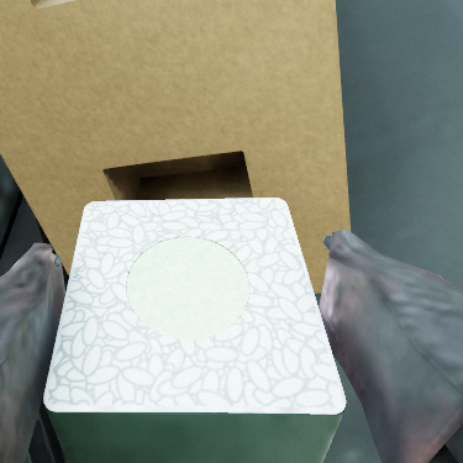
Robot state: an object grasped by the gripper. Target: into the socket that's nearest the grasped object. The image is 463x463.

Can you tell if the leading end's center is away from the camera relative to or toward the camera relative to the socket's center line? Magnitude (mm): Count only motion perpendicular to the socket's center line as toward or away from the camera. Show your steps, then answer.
Leading end at [184, 236], socket at [179, 191]
Gap along the axis ≈ 31.0 mm
Pushed straight in, it lands at [197, 144]
Its miss has a component of 49.6 px toward the camera
Scale that way ≈ 3.0 px/mm
Offset = 49.6 / 3.0 = 16.5 mm
Answer: 16.5 mm toward

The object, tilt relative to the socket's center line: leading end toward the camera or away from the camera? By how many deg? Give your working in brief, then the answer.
If it were straight, the object would be seen about 47° from end-on
It's seen about 48° from end-on
Its tail end leans 48 - 47 = 1° away from the camera, so its leading end points toward the camera
Answer: 1 degree toward

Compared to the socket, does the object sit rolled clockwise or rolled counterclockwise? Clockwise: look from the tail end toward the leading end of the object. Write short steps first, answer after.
Across its leading end, its midline runs from [92, 238] to [279, 235]
Matched to the socket, that would run from [97, 251] to [278, 220]
So it's rolled about 13° clockwise
Answer: clockwise

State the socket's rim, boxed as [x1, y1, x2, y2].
[101, 150, 257, 226]

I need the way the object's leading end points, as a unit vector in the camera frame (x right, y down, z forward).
[0.03, -0.61, 0.79]

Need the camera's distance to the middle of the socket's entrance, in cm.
12.8 cm
